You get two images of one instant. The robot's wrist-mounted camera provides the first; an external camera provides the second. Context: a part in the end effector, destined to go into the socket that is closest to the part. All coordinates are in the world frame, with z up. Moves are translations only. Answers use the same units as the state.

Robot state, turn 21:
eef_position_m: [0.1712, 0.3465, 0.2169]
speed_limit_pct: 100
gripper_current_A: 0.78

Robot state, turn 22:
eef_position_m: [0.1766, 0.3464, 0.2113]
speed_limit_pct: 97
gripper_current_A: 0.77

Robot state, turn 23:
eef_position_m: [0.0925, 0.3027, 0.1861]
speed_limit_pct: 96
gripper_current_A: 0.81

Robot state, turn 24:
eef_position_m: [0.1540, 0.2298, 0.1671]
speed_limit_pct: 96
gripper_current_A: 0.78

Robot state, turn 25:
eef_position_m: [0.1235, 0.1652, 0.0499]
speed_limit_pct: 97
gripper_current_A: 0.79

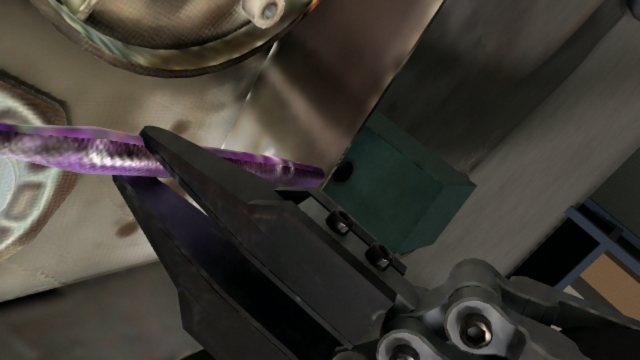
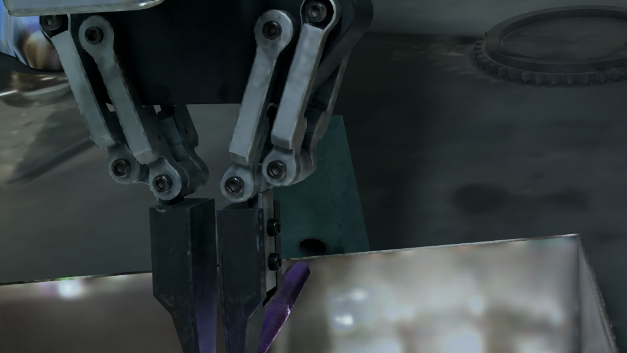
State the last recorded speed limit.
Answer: 97%
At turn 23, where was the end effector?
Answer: [0.0925, 0.3027, 0.1861]
